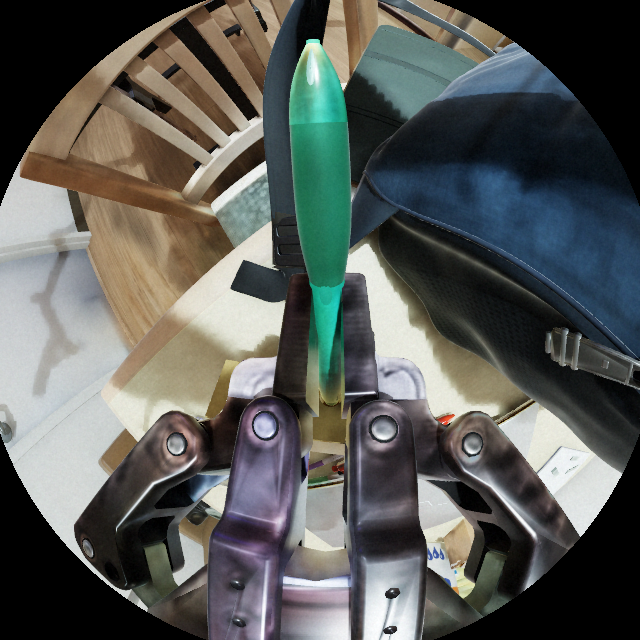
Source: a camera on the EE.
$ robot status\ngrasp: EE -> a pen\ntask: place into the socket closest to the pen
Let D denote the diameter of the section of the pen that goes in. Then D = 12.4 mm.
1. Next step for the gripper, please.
Move the pen 3.7 mm to the far side. Then slide it straight in.
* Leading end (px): x=331, y=399
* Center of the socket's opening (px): x=331, y=396
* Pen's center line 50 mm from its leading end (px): x=329, y=352
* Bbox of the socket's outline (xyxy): [319, 386, 342, 406]
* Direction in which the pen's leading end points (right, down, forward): [0.05, 0.66, 0.75]
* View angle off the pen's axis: 21 deg
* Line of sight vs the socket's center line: 22 deg
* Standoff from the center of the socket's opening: 3.7 mm
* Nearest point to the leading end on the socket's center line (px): x=330, y=393
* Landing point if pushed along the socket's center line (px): x=331, y=402
